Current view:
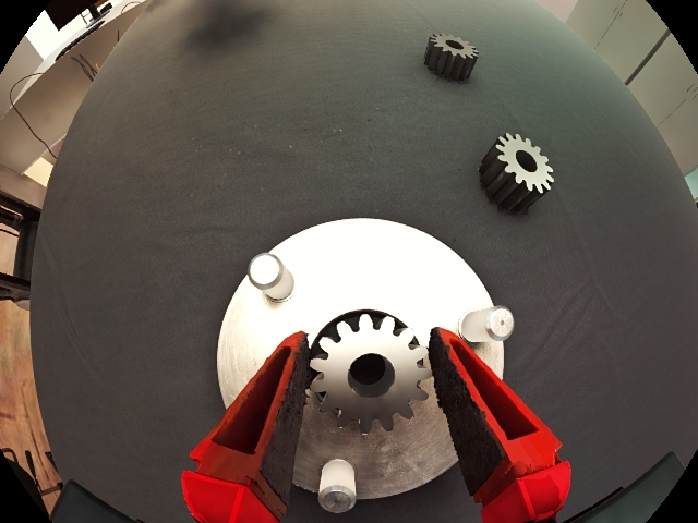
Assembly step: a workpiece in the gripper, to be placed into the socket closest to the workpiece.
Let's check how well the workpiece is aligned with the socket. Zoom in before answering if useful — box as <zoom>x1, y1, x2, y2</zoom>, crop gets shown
<zoom>260, 290, 460, 490</zoom>
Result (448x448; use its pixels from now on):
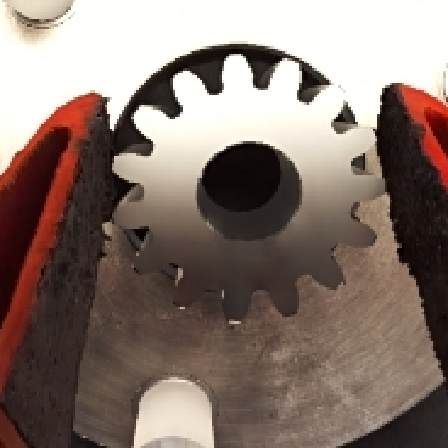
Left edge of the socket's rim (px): [107, 169]
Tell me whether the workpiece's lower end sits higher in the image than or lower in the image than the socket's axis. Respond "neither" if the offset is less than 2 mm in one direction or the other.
neither
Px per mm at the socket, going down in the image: 5.0
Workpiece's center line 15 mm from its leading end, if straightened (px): [249, 182]
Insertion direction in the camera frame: [-0.02, 0.27, 0.96]
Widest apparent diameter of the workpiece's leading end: 221 px
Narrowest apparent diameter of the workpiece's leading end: 213 px
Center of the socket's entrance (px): [238, 170]
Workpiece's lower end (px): [241, 173]
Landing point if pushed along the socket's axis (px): [239, 171]
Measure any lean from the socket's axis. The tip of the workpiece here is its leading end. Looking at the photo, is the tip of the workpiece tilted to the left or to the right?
To the right.
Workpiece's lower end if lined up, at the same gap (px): [239, 172]
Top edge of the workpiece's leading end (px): [240, 63]
